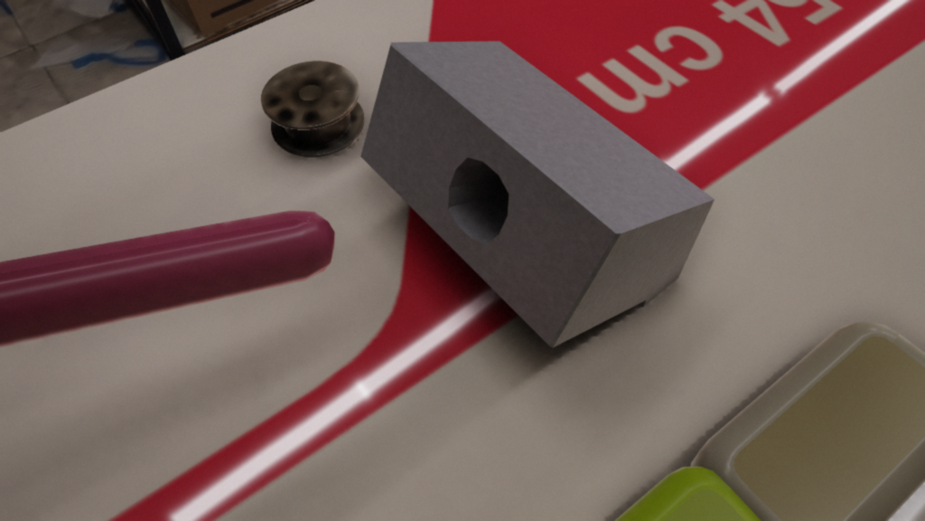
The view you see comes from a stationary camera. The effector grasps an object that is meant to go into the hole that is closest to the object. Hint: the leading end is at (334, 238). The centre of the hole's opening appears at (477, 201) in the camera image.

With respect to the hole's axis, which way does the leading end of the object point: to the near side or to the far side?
Near side
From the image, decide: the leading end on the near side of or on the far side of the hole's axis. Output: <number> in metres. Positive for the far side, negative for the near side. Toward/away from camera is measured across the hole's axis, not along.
-0.0003
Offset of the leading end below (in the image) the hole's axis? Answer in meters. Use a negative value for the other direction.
0.0004
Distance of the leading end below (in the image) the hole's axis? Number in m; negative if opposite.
0.0004
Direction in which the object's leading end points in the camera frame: [0.90, -0.21, 0.39]
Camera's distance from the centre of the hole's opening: 12.8 cm
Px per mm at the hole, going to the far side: 3.6
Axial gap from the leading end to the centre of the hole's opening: 0.0332 m
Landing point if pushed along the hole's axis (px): (478, 202)
